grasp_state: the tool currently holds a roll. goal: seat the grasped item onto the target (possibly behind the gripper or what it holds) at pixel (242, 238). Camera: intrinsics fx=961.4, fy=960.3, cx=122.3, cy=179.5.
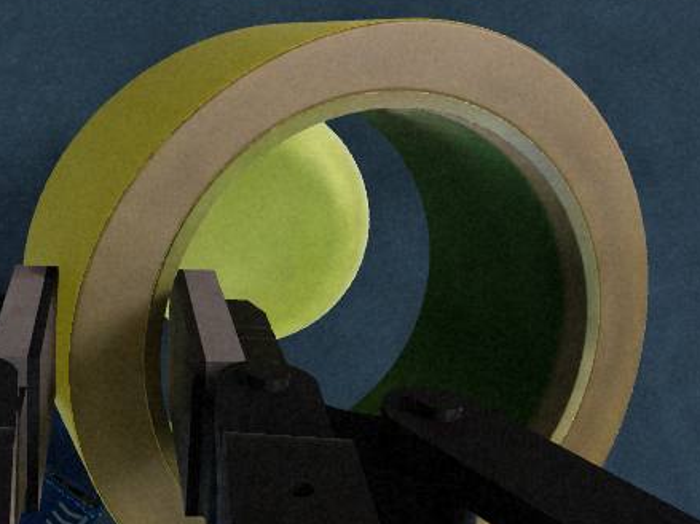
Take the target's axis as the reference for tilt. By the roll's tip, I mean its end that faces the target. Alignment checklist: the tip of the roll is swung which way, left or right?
left
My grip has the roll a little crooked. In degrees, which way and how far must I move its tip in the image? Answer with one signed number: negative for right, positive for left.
-20°
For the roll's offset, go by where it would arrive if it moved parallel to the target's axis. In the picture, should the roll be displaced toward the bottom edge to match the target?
No
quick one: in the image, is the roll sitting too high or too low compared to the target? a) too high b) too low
b
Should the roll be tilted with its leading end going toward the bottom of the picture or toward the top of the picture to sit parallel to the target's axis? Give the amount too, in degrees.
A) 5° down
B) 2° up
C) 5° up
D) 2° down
D
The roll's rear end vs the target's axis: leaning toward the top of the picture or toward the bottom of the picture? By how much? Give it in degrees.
Down, 2°
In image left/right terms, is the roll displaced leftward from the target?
No
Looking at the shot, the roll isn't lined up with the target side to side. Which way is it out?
Right
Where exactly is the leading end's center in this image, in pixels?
(268, 269)
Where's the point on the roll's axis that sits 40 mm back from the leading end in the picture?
(359, 322)
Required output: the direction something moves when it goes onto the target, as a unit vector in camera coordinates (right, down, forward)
[0.11, -0.11, 0.99]
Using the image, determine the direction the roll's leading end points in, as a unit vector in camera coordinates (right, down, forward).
[-0.24, -0.14, 0.96]
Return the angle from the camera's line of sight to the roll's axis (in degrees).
26°
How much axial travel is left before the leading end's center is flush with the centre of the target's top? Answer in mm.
Unclear from nearly end-on: about 13 to 36 mm. A side view would help.
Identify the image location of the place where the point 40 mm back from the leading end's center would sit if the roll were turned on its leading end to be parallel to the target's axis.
(278, 316)
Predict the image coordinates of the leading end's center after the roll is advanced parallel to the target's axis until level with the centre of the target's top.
(265, 253)
